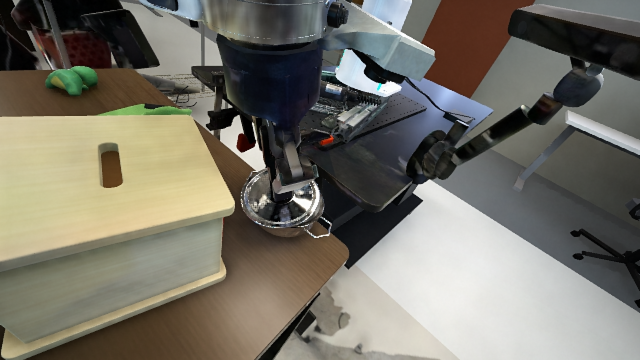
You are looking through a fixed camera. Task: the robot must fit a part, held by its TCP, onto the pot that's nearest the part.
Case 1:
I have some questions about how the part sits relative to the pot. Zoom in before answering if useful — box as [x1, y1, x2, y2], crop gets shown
[170, 130, 370, 330]
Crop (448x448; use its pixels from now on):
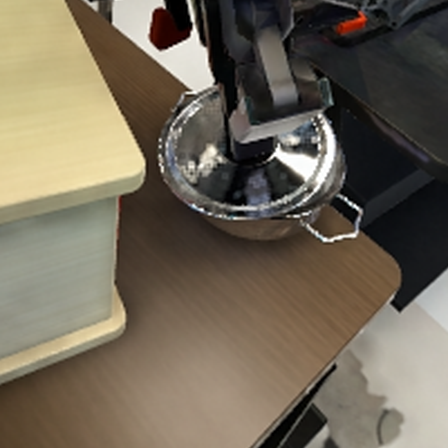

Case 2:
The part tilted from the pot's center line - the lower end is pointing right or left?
Right

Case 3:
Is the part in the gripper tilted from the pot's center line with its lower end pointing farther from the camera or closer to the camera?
Farther

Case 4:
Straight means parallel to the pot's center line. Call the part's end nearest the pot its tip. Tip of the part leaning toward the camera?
No

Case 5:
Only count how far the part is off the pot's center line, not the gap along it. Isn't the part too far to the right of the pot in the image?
No

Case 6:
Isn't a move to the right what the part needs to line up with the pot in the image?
Yes

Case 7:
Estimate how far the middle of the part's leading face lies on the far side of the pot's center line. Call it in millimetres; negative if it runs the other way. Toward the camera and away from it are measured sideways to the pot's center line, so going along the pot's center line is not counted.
-14.3

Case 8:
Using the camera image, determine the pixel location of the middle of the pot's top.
(265, 151)

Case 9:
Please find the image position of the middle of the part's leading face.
(248, 144)

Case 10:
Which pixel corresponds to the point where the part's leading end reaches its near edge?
(231, 221)

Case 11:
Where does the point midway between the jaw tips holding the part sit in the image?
(248, 137)

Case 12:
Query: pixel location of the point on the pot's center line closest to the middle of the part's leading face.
(270, 133)

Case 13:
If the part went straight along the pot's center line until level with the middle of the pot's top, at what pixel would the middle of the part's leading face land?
(244, 163)
